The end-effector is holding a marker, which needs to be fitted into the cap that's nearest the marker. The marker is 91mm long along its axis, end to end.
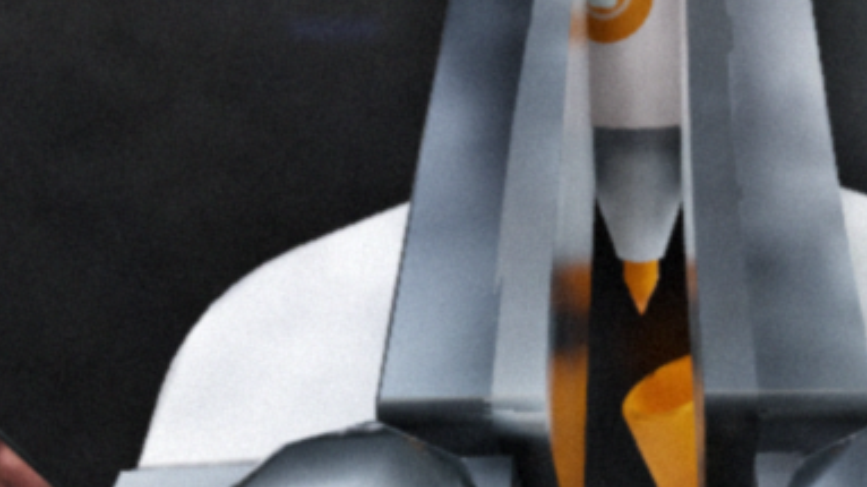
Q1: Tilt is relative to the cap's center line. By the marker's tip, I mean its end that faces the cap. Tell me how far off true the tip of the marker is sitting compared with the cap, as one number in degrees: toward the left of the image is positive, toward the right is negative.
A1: 22.6°

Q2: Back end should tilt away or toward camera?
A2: away

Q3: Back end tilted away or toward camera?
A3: toward

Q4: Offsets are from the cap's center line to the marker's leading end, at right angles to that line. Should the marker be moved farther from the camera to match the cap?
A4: Yes
